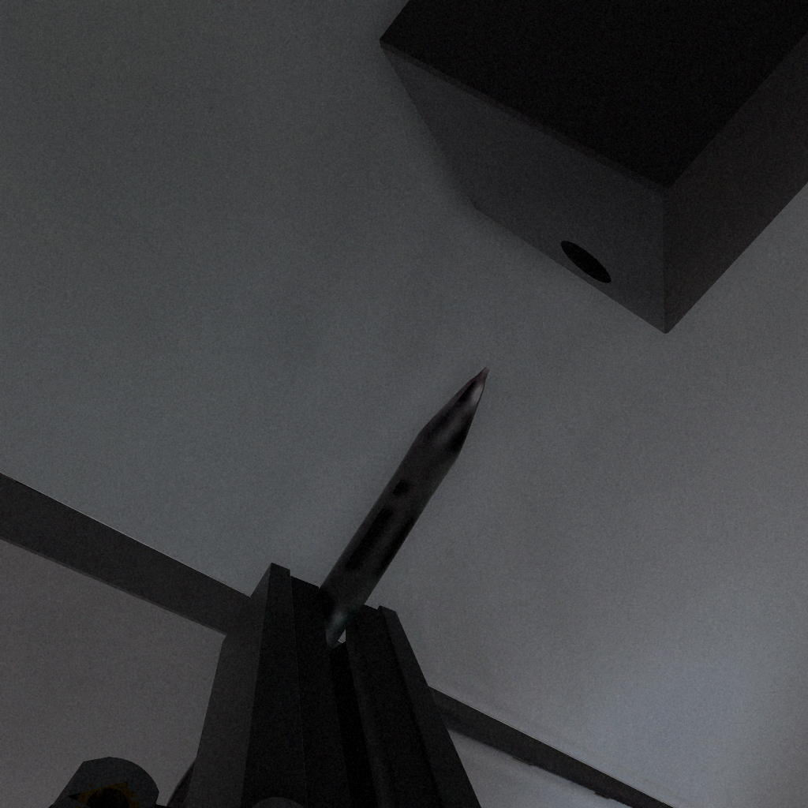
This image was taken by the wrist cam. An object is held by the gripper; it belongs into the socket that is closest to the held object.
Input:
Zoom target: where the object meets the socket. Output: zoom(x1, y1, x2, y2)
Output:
zoom(350, 160, 670, 480)
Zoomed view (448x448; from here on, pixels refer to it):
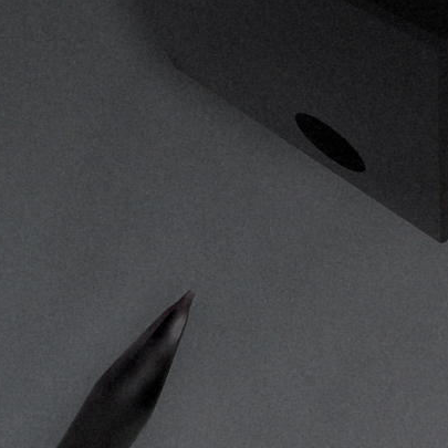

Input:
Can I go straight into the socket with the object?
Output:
No. Tilt the object's tail end 9° left, pivoting on its leading end. Shift the object 0.3 cm to the near side. Then guide it straight in.
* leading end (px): (192, 291)
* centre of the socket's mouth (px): (329, 143)
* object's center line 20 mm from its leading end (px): (120, 402)
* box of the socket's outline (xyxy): [294, 113, 365, 172]
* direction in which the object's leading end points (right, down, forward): [0.53, -0.84, -0.12]
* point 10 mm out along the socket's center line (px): (281, 198)
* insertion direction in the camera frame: [0.65, -0.75, -0.13]
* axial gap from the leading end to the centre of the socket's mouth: 2.8 cm
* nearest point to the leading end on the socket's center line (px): (196, 294)
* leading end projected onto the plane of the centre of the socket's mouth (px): (321, 144)
